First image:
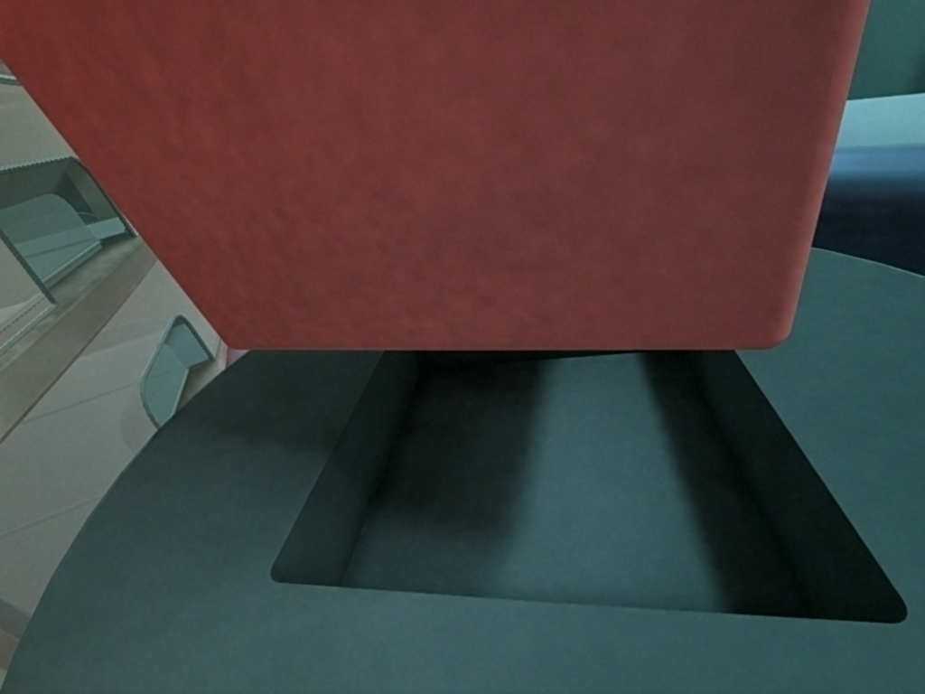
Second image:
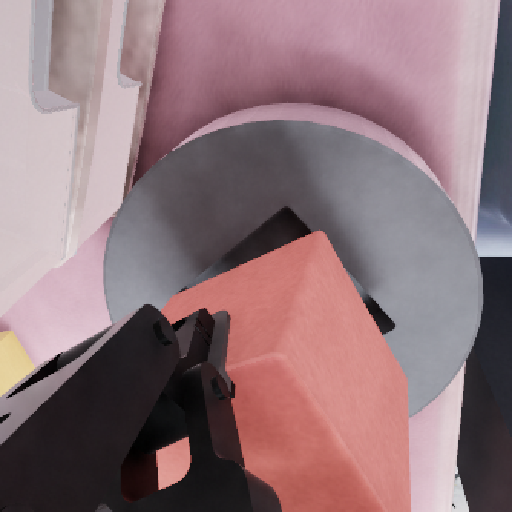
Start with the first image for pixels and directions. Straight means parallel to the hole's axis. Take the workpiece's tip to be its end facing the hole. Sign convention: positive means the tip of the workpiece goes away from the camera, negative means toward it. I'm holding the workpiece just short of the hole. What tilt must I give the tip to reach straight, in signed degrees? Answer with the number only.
-4.4
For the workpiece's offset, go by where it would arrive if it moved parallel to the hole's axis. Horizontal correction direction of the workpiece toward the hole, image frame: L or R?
R
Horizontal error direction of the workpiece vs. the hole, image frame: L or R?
L
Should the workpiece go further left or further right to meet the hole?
right
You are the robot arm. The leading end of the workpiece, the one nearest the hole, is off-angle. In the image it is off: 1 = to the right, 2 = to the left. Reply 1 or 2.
1
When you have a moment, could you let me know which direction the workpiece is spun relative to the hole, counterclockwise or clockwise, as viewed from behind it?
Clockwise
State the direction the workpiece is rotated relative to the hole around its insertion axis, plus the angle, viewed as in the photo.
clockwise, 11.2°
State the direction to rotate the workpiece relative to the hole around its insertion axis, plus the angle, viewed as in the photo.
counterclockwise, 11.2°
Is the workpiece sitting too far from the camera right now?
Yes
